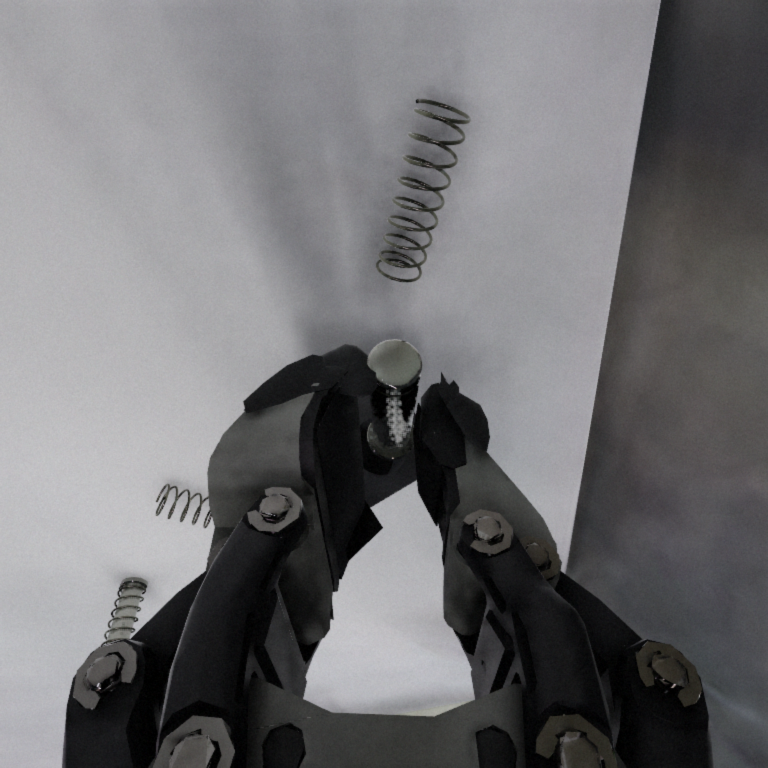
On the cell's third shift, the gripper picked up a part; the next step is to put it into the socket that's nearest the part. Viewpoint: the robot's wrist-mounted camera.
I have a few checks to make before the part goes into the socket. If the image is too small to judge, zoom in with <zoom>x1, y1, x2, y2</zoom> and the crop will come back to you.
<zoom>310, 320, 510, 520</zoom>
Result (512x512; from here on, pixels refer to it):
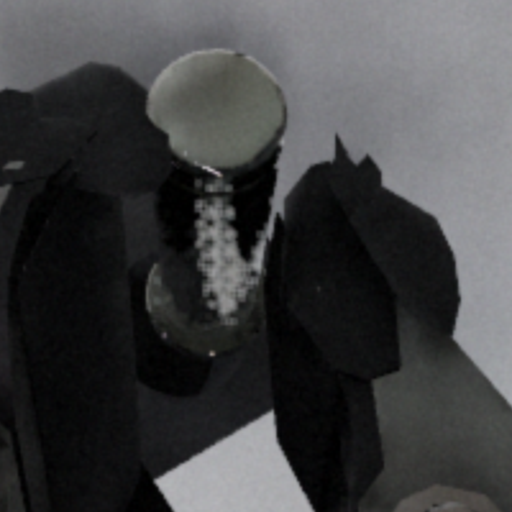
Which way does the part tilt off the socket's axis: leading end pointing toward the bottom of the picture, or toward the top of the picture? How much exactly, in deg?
2° down
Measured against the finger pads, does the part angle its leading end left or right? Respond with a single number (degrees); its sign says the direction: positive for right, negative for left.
-2
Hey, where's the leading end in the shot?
[208, 299]
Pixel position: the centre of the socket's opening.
[180, 321]
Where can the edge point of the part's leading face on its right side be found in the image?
[269, 299]
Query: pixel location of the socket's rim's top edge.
[180, 250]
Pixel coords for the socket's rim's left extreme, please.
[107, 316]
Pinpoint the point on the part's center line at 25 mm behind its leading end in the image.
[210, 237]
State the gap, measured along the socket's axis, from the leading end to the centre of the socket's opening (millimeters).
12.3
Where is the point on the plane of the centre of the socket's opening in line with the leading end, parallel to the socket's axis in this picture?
[182, 320]
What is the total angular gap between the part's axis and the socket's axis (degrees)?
16
